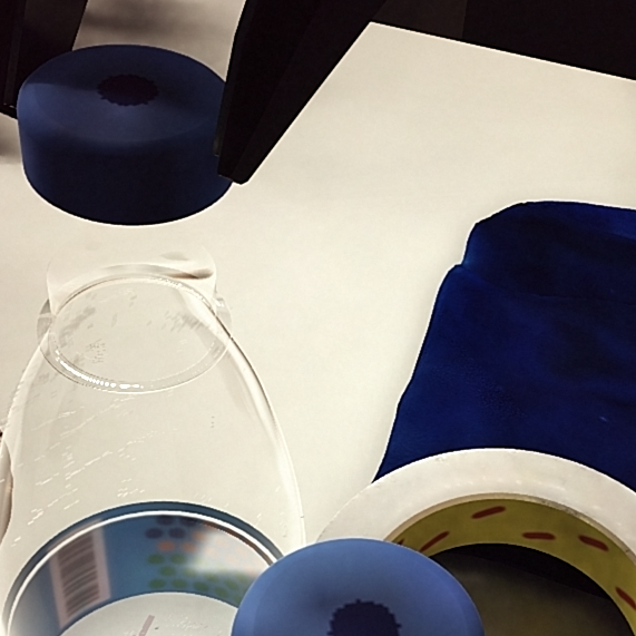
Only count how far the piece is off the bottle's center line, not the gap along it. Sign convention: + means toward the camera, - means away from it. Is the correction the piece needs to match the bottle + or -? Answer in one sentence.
The correction is +.
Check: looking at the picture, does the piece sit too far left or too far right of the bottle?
Too far right
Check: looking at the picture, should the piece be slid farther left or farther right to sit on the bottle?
Farther left
